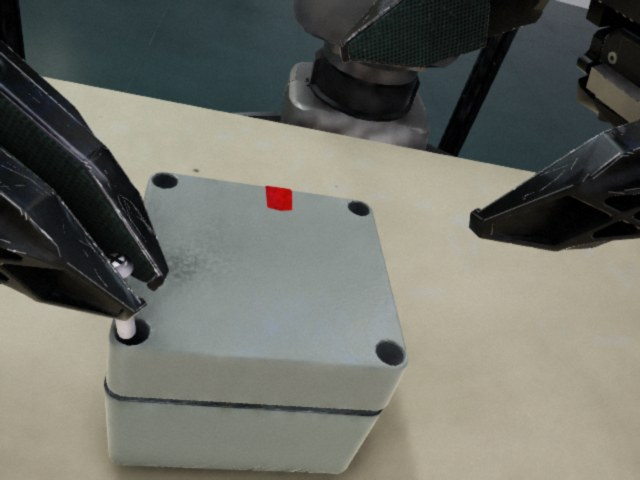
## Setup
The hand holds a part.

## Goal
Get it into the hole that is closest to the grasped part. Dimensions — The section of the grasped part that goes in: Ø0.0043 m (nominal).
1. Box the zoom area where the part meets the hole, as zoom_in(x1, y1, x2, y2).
zoom_in(50, 250, 190, 390)
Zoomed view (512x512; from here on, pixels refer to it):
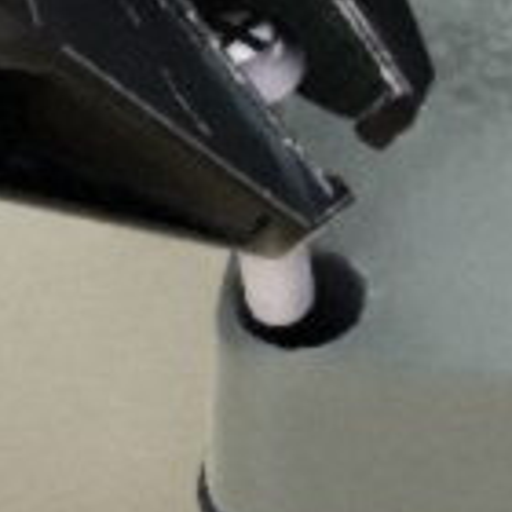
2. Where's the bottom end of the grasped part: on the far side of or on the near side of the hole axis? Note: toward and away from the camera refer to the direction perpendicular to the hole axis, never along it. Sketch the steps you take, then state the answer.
Lower end at (282,307), hole at (301,297)
Gap along the axis ≈ 0.7 mm
Pushed straight in, it lands at (282,313)
Its miss has a component of 16.1 px to the near side
Scale that way ≈ 11.92 px/mm
Offset = 16.1 / 11.92 = 1.4 mm
=> near side
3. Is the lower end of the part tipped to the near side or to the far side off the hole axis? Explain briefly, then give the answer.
Lower end at (282,307)
20 mm back along its center line: (244,83)
If it were straight, that would be at (286,98)
The difference has a component of 17.5 px to the far side
At about 12.04 px/mm, that's 17.5 / 12.04 = 1.5 mm
Its back end leans asin(1.5 / 20) = 4° that way, so its lower end points to the near side
=> near side
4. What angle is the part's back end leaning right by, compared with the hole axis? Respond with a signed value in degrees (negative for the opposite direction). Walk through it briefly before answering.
Lower end at (282,307)
20 mm back along its center line: (244,83)
If it were straight, that would be at (286,98)
The difference has a component of 42.4 px left
At about 17.69 px/mm, that's 42.4 / 17.69 = 2.4 mm
Its back end leans asin(2.4 / 20) = 7° that way, so its lower end points right
=> -7
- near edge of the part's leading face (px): (281,331)
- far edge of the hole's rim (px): (301,249)
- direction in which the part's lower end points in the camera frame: [-0.10, 0.78, 0.62]
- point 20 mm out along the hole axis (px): (306,91)
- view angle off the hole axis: 38 degrees
